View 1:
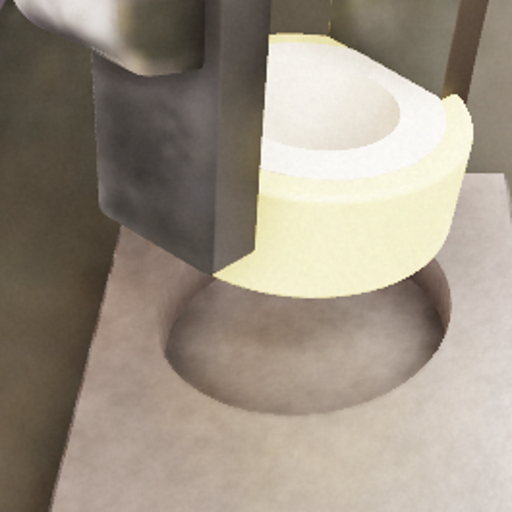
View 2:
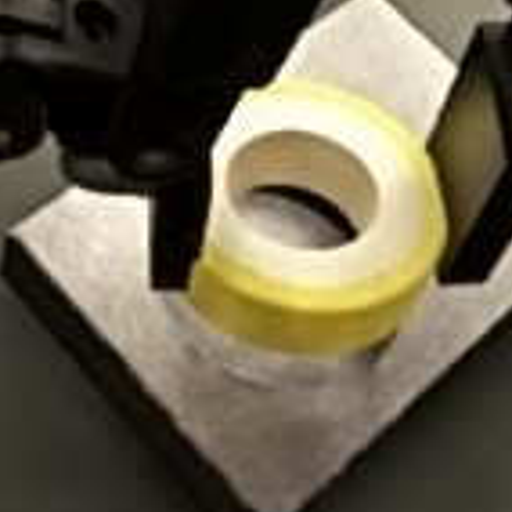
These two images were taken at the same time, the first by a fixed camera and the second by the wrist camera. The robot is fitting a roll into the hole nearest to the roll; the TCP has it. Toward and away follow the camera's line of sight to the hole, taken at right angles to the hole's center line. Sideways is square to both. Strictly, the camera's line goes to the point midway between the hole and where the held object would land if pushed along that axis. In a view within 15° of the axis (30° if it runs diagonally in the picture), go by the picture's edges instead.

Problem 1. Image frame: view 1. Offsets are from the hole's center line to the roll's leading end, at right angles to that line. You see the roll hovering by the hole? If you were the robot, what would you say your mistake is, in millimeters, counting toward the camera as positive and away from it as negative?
-4 mm

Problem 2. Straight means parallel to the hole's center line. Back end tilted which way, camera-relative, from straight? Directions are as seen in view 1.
Away from the camera.

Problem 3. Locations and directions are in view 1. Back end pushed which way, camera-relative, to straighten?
Toward the camera.

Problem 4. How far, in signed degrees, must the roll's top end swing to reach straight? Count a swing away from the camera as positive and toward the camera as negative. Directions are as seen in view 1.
-3.1°

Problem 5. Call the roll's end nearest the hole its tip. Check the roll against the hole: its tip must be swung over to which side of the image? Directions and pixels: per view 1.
Right
